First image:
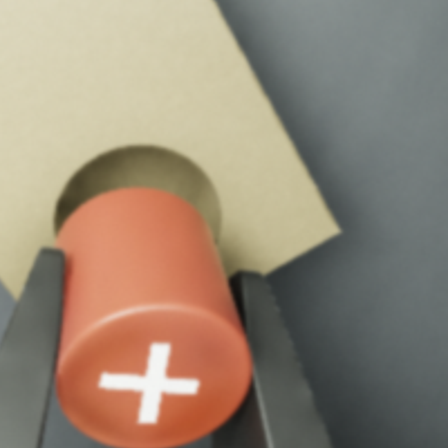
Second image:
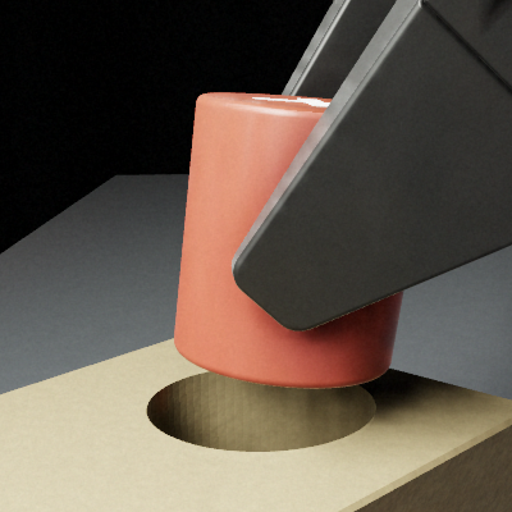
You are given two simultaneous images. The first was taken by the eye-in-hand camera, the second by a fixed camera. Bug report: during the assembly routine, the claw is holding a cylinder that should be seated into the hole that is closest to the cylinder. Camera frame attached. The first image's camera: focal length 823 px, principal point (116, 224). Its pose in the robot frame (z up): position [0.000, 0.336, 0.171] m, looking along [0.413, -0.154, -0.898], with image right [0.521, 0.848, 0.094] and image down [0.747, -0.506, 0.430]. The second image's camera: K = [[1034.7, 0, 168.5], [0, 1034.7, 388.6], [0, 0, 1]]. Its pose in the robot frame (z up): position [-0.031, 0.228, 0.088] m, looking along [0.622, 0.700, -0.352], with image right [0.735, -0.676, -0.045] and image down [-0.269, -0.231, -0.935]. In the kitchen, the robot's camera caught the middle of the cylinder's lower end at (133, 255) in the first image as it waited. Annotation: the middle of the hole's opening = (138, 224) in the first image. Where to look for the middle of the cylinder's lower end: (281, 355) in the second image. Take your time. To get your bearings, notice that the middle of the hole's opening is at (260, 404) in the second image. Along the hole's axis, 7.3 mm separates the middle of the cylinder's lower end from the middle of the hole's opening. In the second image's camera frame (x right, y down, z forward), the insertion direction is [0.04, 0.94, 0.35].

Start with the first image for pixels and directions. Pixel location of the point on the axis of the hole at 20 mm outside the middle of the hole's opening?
(153, 277)
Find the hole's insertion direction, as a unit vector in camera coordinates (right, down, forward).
[-0.09, -0.43, 0.90]
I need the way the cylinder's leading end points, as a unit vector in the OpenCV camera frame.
[-0.10, -0.54, 0.84]
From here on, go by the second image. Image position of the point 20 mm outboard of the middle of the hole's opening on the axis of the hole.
(258, 259)
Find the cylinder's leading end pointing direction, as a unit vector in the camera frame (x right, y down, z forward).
[-0.07, 0.94, 0.32]
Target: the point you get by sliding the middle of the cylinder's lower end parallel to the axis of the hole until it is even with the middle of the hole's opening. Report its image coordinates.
(281, 406)
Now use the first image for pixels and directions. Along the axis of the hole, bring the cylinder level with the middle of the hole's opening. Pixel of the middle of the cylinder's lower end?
(129, 236)
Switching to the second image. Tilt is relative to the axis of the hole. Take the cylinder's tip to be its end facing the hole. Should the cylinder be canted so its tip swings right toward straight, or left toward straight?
Right
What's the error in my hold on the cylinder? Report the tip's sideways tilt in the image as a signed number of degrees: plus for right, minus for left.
-7°
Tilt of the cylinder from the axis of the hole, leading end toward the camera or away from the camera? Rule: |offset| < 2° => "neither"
Toward
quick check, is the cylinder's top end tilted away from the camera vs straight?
yes
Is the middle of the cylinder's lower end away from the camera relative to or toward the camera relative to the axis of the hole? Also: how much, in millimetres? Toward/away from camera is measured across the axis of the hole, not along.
Toward, 1 mm
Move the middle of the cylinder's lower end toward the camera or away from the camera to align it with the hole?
Away
